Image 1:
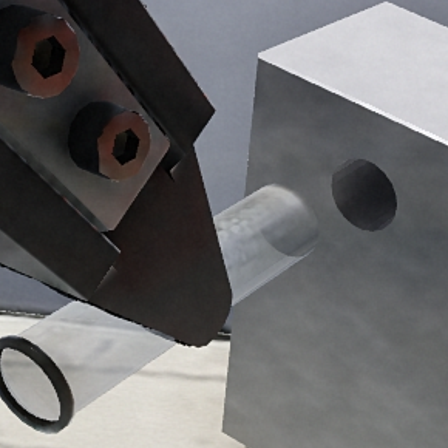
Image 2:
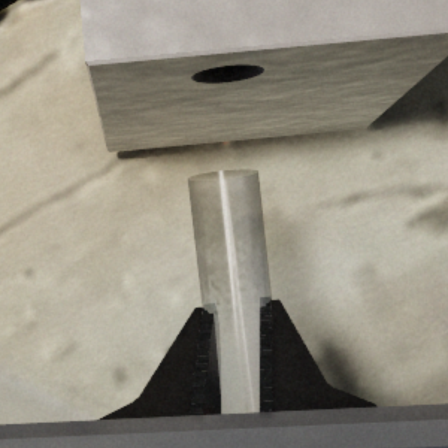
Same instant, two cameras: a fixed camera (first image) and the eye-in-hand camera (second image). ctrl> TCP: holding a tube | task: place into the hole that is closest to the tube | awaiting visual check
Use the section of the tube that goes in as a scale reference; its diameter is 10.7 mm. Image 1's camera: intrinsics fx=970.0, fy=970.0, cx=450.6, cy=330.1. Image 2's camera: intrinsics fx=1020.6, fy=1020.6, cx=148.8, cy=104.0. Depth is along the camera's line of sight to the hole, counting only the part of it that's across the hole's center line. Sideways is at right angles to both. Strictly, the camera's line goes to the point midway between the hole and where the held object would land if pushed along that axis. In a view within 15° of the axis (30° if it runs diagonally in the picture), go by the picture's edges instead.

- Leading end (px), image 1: (286, 221)
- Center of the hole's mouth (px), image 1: (363, 195)
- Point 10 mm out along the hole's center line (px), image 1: (325, 221)
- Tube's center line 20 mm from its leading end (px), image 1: (186, 284)
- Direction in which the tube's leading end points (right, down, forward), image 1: [0.47, -0.47, 0.75]
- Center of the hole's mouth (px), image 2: (227, 74)
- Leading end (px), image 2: (222, 175)
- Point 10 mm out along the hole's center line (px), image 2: (234, 137)
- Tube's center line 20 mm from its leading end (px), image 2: (237, 309)
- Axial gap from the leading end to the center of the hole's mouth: 16 mm
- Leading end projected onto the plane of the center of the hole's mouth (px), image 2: (211, 73)
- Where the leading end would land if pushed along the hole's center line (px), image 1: (350, 180)

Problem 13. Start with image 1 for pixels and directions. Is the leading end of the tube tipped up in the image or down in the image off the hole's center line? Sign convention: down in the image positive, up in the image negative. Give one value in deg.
-0.1

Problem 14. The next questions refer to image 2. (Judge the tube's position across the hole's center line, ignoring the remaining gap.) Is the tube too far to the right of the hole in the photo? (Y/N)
N

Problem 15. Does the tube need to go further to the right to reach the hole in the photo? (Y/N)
Y
